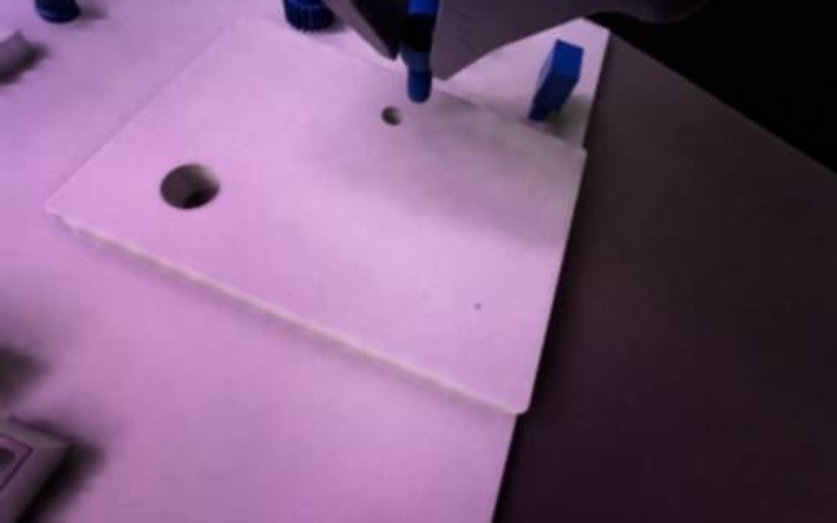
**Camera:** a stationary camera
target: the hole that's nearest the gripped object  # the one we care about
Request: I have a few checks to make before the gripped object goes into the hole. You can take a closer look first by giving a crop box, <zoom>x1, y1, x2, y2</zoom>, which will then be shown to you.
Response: <zoom>300, 0, 480, 180</zoom>
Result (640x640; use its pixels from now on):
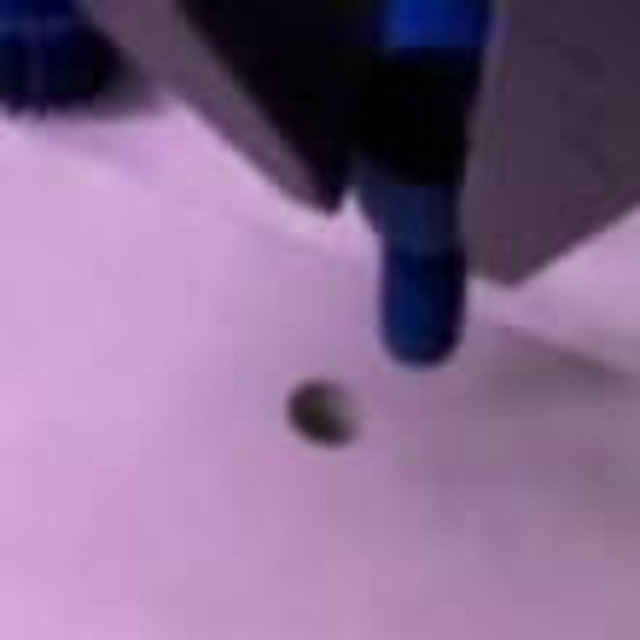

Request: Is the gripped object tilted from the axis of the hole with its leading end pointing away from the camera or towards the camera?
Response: Away

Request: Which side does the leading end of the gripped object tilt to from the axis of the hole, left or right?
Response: Right

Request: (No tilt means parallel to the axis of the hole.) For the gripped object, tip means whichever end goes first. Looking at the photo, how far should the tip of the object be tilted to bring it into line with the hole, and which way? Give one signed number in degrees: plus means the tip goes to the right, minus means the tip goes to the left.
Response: -4.5°
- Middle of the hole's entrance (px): (331, 411)
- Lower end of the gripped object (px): (420, 330)
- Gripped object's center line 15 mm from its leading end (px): (427, 226)
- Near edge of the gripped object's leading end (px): (416, 369)
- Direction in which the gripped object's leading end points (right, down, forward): [-0.04, 0.15, 0.99]

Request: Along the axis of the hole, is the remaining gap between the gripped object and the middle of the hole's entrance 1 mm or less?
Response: No
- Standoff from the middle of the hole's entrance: 11.1 mm
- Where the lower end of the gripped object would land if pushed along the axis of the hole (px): (405, 416)
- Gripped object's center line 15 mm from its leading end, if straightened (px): (445, 191)
